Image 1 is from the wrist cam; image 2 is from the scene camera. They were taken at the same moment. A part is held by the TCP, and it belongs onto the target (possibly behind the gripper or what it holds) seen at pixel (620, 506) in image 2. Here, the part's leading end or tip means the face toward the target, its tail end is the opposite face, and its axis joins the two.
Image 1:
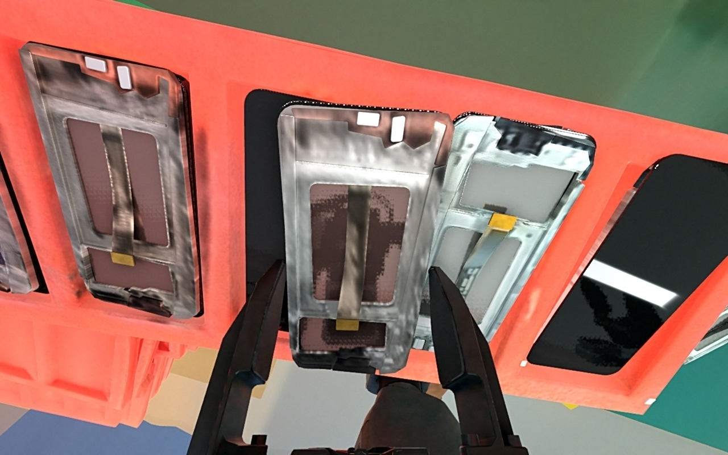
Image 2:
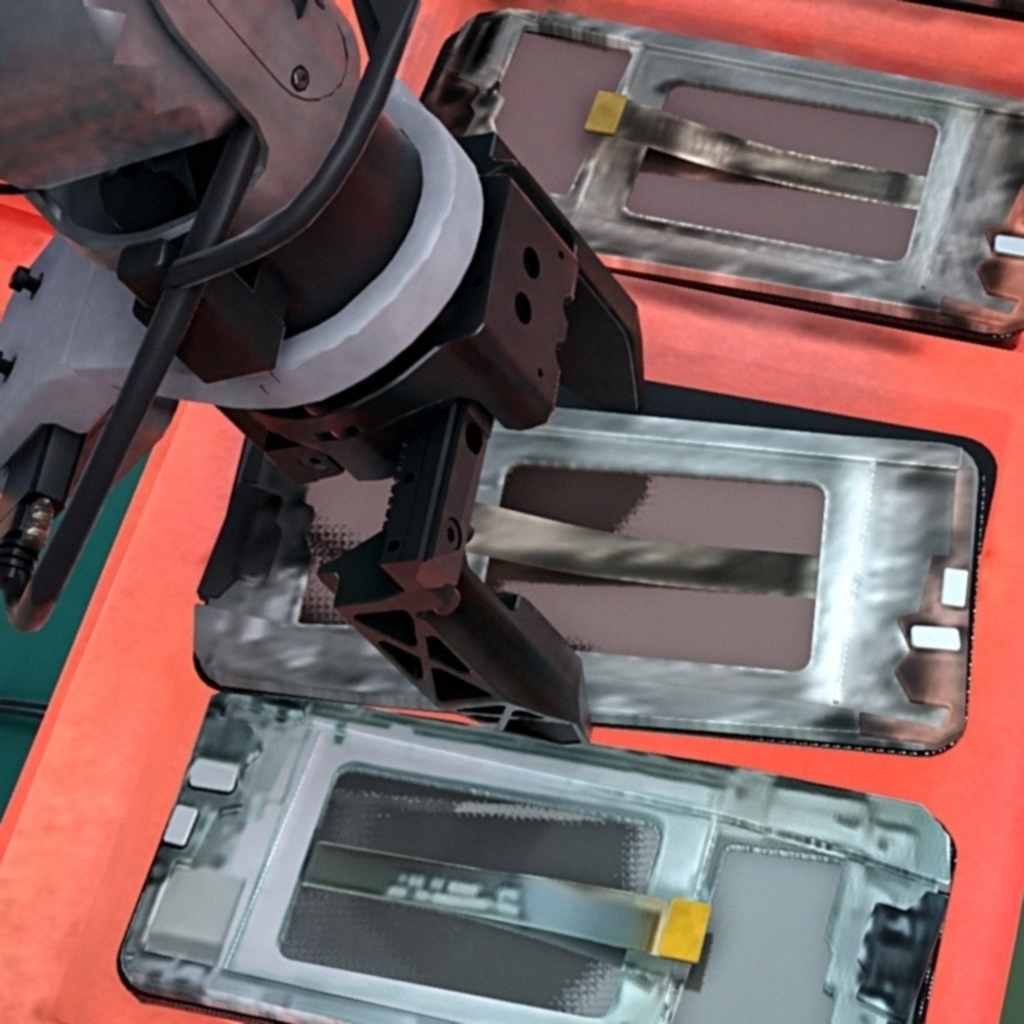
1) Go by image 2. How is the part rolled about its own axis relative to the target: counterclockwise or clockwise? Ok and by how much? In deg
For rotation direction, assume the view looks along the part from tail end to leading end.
6° counterclockwise

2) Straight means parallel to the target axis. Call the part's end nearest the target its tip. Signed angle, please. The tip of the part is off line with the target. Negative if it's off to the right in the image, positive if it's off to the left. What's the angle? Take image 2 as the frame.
-2°

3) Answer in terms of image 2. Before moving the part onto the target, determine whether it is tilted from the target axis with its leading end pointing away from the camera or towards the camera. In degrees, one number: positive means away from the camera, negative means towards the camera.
+4

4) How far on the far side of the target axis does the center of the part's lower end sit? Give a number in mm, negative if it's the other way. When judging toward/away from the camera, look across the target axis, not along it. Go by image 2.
-33.1

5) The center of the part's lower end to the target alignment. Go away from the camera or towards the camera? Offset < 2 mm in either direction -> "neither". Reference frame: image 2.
away
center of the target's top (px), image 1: [304, 240]
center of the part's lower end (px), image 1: [356, 268]
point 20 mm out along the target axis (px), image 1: [295, 257]
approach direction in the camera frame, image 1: [0.04, -0.42, 0.90]
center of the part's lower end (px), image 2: [590, 569]
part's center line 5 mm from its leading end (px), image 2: [589, 557]
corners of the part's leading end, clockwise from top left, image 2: [257, 393], [989, 452], [963, 767], [183, 689]
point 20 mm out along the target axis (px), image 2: [617, 451]
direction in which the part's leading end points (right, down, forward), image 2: [0.09, 0.53, 0.84]
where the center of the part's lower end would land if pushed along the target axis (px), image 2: [594, 632]
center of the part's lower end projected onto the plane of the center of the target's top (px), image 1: [359, 246]
